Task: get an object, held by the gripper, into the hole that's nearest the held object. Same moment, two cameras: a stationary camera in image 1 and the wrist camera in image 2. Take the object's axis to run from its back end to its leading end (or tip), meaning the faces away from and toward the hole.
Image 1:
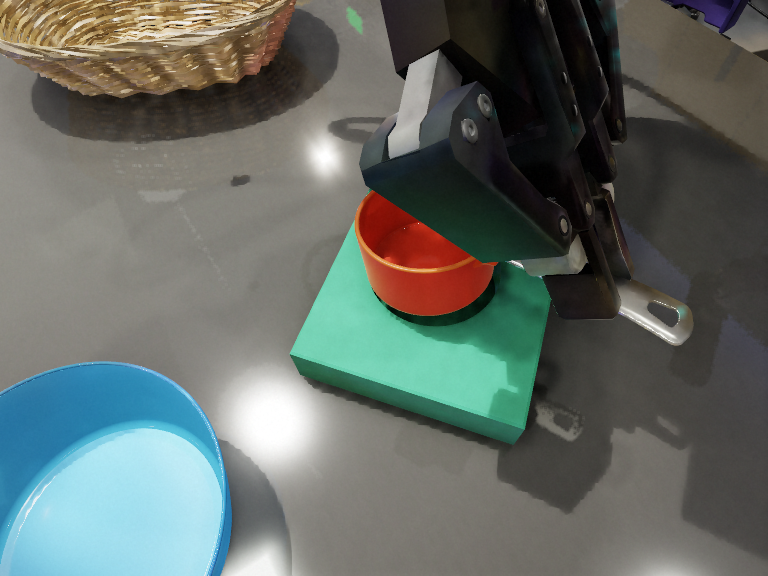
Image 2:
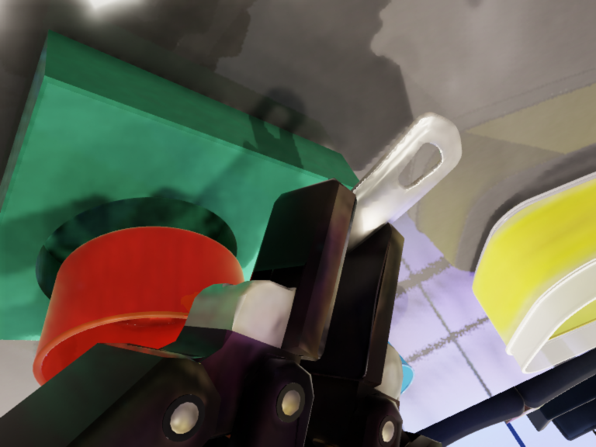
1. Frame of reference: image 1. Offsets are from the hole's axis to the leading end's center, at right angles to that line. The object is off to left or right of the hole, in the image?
Left

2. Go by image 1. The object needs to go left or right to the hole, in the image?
Right

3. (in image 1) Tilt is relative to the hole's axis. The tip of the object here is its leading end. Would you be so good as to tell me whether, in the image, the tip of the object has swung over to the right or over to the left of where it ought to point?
It has swung 4° over to the right.

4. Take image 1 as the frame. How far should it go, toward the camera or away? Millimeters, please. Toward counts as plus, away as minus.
-3.4 mm

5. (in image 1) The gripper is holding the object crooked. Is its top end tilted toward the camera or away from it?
away

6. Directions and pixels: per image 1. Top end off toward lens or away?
away

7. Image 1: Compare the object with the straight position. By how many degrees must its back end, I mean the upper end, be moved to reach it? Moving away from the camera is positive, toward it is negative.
-8°
